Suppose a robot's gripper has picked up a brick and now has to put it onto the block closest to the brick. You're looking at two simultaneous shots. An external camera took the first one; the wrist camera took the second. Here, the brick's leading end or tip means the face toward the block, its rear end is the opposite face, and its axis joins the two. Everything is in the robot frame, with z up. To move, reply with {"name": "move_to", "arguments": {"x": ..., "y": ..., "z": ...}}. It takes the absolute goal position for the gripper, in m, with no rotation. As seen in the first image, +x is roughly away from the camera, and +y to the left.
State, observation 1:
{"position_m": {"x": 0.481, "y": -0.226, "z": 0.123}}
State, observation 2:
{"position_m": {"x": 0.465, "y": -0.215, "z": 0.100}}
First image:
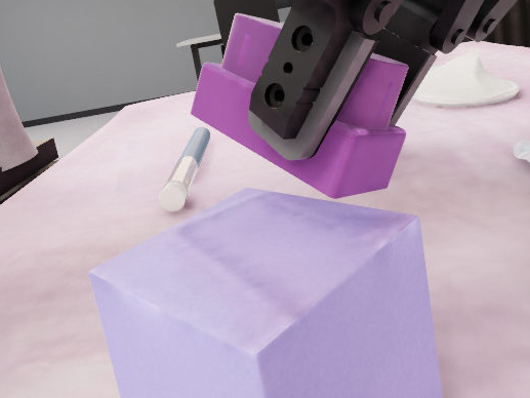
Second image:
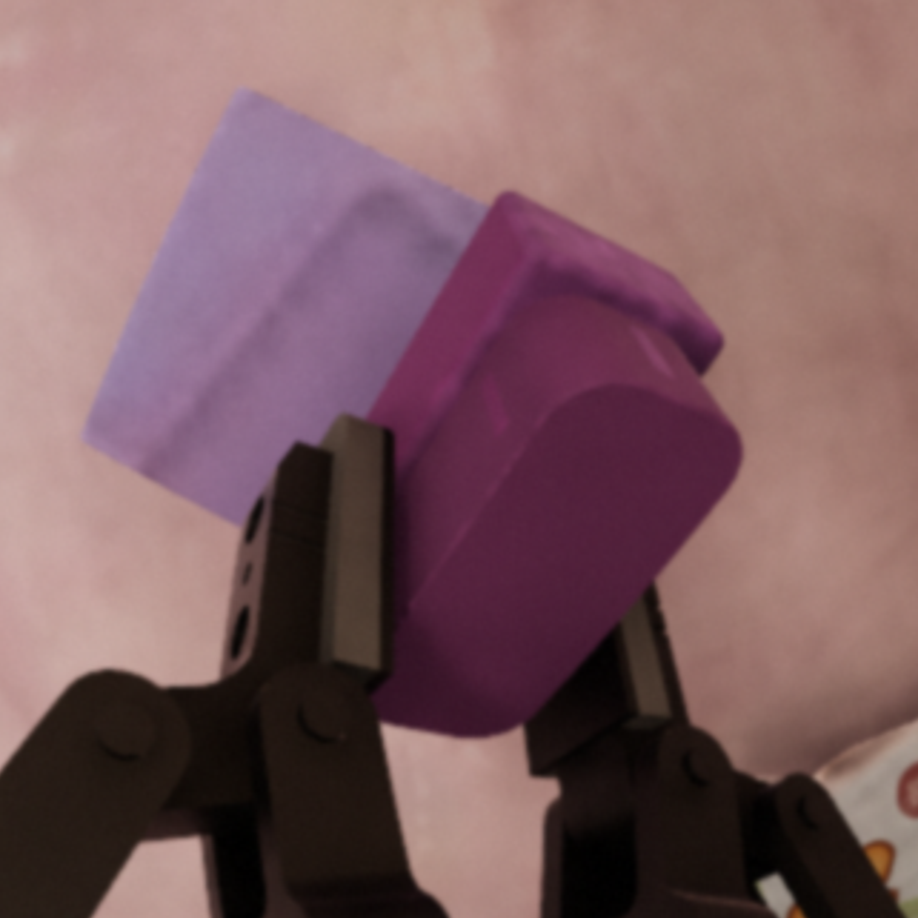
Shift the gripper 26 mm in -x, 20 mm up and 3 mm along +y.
{"name": "move_to", "arguments": {"x": 0.439, "y": -0.212, "z": 0.120}}

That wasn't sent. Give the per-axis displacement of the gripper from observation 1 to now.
{"x": -0.016, "y": 0.011, "z": -0.023}

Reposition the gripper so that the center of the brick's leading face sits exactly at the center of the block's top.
{"name": "move_to", "arguments": {"x": 0.444, "y": -0.201, "z": 0.080}}
